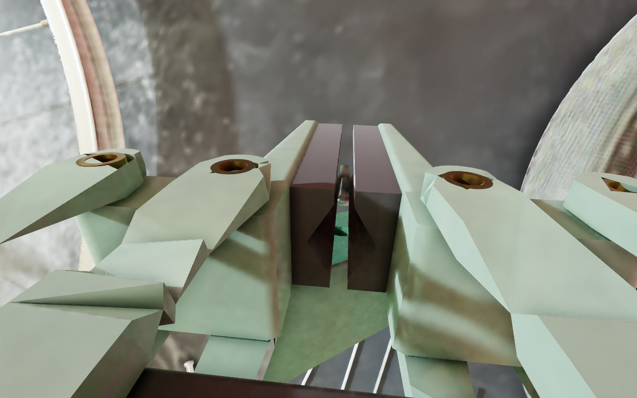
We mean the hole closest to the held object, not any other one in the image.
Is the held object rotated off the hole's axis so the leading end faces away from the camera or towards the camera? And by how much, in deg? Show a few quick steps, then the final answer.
If it were straight, the held object would be seen about 72° from end-on
It's seen about 93° from end-on
Its back end leans 93 - 72 = 21° away from the camera, so its leading end points towards the camera
Answer: 21° towards
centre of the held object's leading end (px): (342, 205)
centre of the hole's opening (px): (340, 231)
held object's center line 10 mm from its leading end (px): (344, 176)
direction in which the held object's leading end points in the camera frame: [-0.09, 0.99, -0.07]
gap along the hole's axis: 9.4 mm
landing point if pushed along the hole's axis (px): (340, 231)
